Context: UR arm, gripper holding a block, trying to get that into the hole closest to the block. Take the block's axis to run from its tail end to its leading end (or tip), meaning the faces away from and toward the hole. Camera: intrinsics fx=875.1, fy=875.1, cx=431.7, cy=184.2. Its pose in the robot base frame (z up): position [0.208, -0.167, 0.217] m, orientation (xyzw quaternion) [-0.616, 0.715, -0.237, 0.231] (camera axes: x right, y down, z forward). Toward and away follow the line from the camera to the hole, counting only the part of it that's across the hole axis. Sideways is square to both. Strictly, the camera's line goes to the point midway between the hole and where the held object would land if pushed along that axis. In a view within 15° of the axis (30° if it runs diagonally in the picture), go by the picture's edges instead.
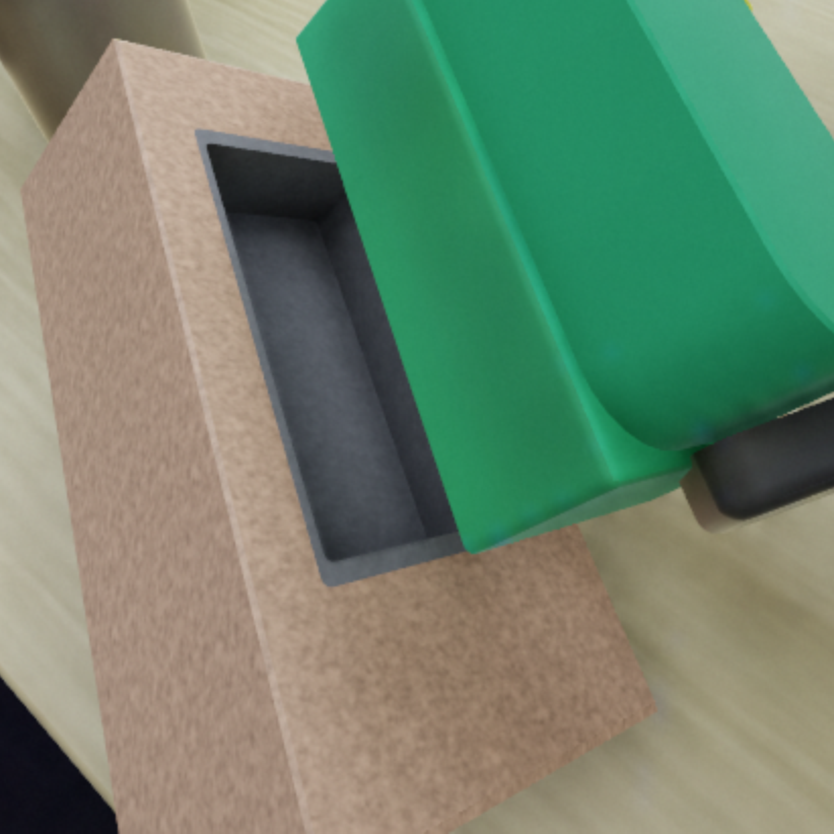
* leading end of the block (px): (468, 259)
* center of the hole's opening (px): (350, 325)
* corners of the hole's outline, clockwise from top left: (204, 142), (366, 168), (506, 519), (326, 563)
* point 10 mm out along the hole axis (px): (389, 290)
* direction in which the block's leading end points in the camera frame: [-0.60, 0.54, 0.58]
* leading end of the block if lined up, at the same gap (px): (486, 203)
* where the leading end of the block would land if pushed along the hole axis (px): (324, 383)

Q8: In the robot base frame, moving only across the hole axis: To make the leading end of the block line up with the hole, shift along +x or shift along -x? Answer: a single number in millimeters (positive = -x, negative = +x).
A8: -11.1

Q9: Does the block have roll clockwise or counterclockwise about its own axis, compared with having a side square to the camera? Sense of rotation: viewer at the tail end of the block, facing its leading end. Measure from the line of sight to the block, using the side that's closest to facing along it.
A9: clockwise

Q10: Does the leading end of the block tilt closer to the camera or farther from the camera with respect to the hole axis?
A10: farther

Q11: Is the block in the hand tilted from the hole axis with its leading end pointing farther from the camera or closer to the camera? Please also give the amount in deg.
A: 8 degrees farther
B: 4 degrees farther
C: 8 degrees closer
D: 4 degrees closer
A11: B

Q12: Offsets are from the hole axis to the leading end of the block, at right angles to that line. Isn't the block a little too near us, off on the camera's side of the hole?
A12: Yes

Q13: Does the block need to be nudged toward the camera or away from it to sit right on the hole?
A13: Away from it

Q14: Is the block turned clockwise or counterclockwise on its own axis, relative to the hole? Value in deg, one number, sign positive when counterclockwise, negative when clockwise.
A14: 1

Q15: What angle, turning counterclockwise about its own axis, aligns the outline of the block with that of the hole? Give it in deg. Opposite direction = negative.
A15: -1

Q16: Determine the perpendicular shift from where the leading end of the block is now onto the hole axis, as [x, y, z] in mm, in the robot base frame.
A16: [11.1, -4.1, -4.1]

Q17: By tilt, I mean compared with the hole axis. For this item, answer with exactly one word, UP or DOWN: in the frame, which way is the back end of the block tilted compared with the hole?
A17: DOWN

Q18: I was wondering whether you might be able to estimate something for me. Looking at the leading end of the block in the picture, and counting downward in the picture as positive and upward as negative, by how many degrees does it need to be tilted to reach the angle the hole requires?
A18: +2°

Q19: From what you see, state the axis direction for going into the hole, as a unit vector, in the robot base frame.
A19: [-0.04, 0.65, -0.76]
